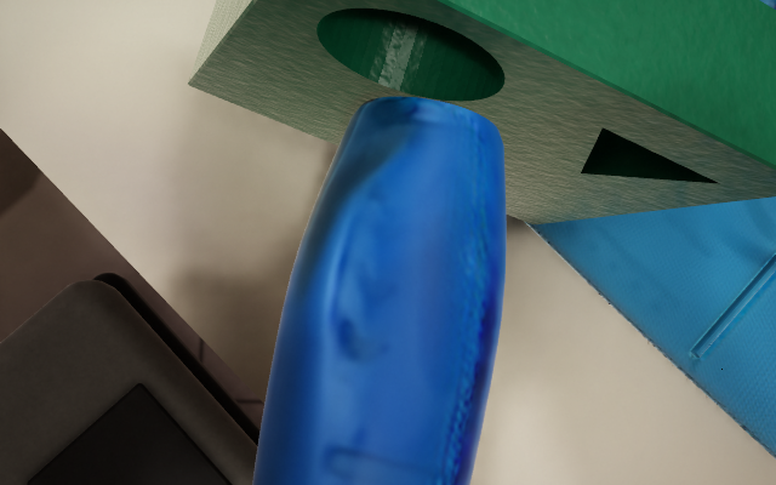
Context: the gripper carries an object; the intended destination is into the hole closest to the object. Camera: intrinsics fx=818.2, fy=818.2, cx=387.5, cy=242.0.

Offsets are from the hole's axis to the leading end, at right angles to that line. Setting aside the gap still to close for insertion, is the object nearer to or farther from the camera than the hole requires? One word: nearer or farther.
nearer
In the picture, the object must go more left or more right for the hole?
More left
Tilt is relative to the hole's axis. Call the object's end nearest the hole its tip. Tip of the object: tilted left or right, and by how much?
Left by 5°
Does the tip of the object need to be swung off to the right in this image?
Yes.
